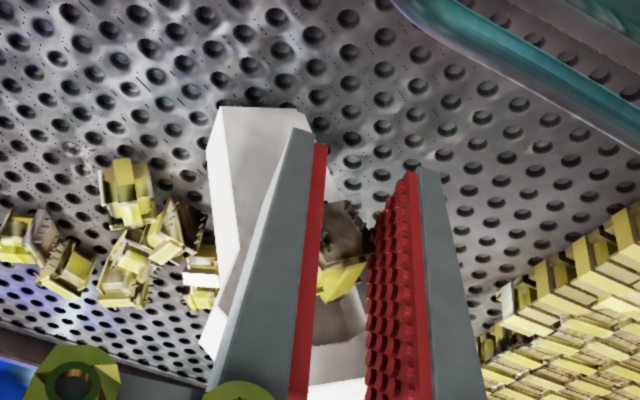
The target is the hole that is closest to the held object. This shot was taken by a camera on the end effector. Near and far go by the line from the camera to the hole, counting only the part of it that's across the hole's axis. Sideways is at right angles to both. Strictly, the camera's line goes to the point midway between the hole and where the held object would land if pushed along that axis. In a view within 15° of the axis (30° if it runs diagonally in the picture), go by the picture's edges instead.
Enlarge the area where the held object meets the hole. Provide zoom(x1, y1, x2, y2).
zoom(180, 160, 420, 400)
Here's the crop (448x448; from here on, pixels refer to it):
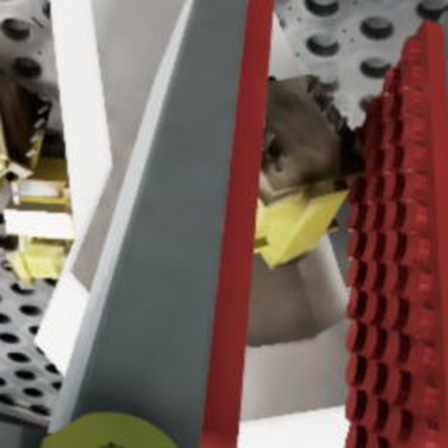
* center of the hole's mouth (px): (255, 254)
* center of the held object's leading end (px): (253, 206)
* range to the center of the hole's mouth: 14.9 cm
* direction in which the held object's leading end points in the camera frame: [-0.33, 0.69, 0.65]
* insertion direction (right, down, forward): [-0.33, 0.57, 0.75]
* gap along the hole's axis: 3.7 mm
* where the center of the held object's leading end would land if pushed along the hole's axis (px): (243, 221)

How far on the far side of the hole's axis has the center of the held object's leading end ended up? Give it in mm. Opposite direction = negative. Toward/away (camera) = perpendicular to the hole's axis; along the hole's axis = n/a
2.9

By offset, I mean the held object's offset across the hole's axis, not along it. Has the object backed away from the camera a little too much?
Yes

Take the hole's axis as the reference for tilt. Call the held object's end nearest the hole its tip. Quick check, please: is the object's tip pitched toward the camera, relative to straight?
Yes

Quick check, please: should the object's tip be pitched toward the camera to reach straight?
No

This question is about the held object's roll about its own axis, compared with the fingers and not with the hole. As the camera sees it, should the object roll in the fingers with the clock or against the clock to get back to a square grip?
with the clock

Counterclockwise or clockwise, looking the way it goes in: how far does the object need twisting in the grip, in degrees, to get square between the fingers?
clockwise, 34 degrees

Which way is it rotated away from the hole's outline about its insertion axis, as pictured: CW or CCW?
CCW

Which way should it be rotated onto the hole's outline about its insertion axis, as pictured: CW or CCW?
CW
